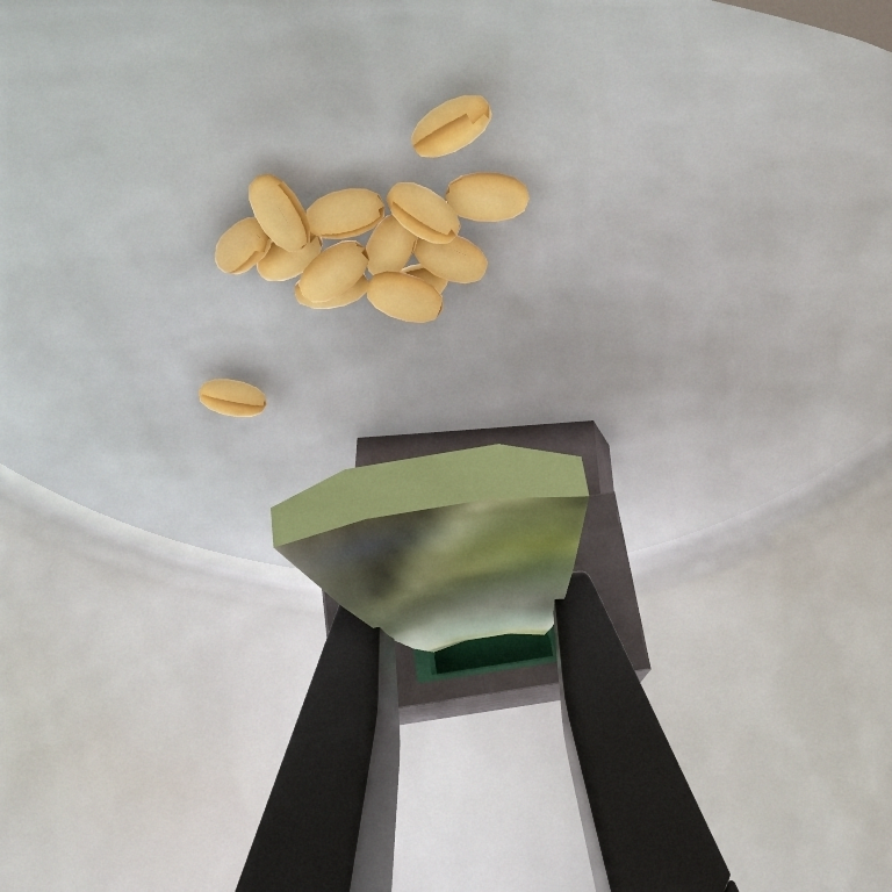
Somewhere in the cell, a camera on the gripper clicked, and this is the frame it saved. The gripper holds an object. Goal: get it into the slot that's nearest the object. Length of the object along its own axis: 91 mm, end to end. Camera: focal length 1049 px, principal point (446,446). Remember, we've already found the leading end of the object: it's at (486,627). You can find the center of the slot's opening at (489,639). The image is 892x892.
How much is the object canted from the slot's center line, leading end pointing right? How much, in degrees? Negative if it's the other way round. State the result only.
0
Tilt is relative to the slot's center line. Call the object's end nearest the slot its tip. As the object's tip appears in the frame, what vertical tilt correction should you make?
Tip tilted down
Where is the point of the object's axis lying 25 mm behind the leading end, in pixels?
(477,604)
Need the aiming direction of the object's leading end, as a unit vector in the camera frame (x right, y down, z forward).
[0.08, 0.29, 0.95]
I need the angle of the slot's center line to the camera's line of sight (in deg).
9
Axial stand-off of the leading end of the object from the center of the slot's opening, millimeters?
Unclear when looking along the axis: about 2 to 21 mm. A side view would settle it.
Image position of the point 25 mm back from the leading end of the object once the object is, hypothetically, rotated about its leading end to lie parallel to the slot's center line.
(477,597)
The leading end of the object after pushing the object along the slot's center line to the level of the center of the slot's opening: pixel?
(490,639)
